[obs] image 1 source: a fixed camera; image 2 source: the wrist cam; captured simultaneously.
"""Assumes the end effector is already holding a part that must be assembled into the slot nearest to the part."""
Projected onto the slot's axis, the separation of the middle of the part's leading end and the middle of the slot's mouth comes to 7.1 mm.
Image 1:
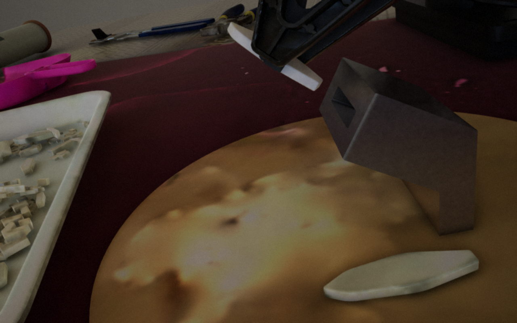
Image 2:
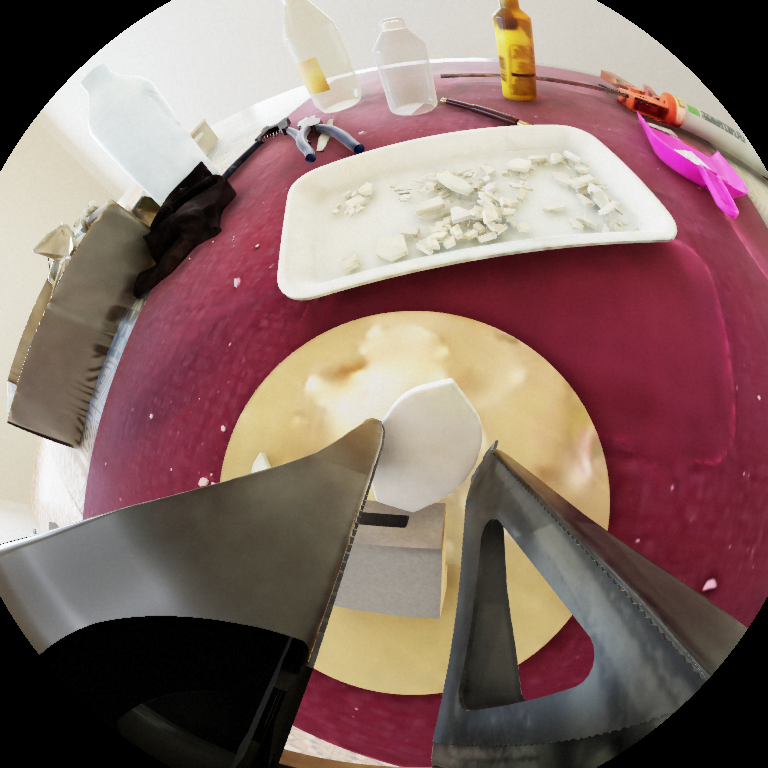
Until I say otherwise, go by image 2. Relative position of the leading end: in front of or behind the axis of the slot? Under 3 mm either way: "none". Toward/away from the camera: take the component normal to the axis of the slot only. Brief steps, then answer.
Image 2: leading end at (394, 504), slot at (362, 518)
Image 1: leading end at (320, 86), slot at (342, 105)
Let g be the gap along the axis, d the offset away from image 2's camera, and s the offset to the right in image 2
s ≈ 9.9 mm
In image 2 it looks 2.6 mm out along the axis: 0.8 g + 0.59 d - 0.04 s = 2.6
In image 1 it looks -3.8 mm across the axis (down is positive): 1.0 d + 0.08 s = -3.8
Solving: g = 7.1 mm, d = -4.6 mm
So: in front
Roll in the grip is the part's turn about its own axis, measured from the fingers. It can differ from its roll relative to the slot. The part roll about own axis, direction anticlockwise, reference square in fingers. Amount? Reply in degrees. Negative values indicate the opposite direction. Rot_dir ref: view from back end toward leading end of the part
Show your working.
Across its leading end, its midline runs from (374, 496) to (413, 511)
Square in the fingers, that would run from (374, 498) to (413, 510)
So it's rolled about 5° clockwise
So: -5
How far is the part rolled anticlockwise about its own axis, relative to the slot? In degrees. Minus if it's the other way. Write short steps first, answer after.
Across its leading end, its midline runs from (374, 496) to (413, 511)
Matched to the slot, that would run from (375, 496) to (413, 512)
So it's rolled about 1° anticlockwise
So: 1
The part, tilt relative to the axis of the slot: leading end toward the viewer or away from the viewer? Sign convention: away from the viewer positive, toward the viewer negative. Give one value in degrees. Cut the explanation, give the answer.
17
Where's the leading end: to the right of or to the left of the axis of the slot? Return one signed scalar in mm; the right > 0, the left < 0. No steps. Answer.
9.9
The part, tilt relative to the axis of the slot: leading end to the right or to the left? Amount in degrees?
left, 22°
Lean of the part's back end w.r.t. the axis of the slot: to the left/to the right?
right
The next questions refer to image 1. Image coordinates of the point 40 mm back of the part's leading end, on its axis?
(233, 27)
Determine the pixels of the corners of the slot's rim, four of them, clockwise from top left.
(338, 85), (356, 111), (347, 129), (330, 101)
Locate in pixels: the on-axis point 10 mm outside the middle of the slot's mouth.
(315, 96)
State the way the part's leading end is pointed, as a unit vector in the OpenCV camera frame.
[0.79, 0.58, -0.18]
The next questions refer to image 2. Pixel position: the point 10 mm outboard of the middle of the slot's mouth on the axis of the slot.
(358, 491)
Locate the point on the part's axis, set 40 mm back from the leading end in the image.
(455, 387)
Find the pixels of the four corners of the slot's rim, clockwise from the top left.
(324, 508), (409, 515), (406, 527), (316, 519)
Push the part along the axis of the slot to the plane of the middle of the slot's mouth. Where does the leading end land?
(395, 523)
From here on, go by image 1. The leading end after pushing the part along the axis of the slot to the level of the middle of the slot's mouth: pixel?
(337, 93)
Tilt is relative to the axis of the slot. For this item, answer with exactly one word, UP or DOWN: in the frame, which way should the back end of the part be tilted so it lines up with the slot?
DOWN
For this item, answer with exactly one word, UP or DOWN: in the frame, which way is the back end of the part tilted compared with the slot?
UP
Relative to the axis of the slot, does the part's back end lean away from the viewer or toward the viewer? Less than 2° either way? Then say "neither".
away
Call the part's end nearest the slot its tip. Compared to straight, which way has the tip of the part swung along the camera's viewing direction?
Toward the camera
